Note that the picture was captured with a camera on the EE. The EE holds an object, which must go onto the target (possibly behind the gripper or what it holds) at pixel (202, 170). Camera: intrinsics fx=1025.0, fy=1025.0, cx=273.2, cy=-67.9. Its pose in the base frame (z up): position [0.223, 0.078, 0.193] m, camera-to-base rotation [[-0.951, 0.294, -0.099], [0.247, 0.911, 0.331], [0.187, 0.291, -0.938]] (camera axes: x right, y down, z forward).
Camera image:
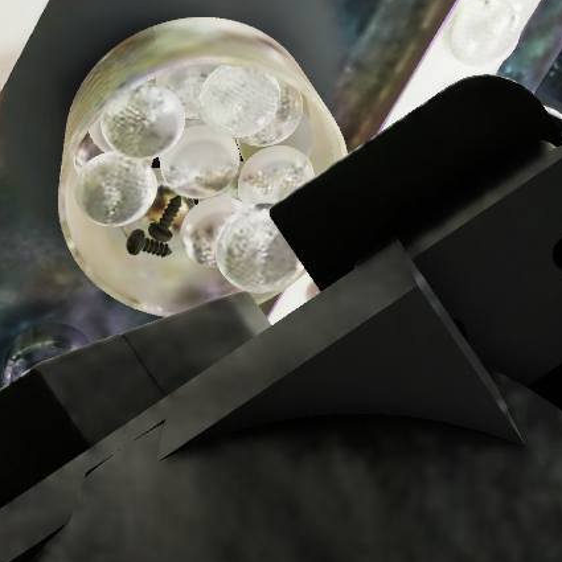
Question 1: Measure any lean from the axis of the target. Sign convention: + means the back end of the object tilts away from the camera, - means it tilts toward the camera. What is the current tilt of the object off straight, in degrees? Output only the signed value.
-6
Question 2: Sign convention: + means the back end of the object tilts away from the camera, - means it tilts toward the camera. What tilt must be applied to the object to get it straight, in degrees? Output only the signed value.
+6
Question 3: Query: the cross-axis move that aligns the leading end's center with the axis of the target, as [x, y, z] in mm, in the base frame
[6.8, 2.0, 0.0]
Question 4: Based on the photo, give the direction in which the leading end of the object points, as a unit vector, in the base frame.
[-0.02, 0.10, -0.99]
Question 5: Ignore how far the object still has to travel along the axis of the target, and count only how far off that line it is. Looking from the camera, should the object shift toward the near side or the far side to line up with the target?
Far side
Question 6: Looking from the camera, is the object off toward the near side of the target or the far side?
Near side
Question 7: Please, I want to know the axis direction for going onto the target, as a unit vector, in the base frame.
[0.00, 0.00, -1.00]
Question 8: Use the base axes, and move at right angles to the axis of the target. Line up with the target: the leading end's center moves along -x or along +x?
+x
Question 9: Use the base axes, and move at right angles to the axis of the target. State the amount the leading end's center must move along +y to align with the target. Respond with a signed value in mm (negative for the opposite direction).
2.0
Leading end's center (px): (262,245)
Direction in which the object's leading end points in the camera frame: [-0.14, -0.20, 0.97]
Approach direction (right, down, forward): [-0.19, -0.29, 0.94]
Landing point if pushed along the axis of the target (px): (233,151)
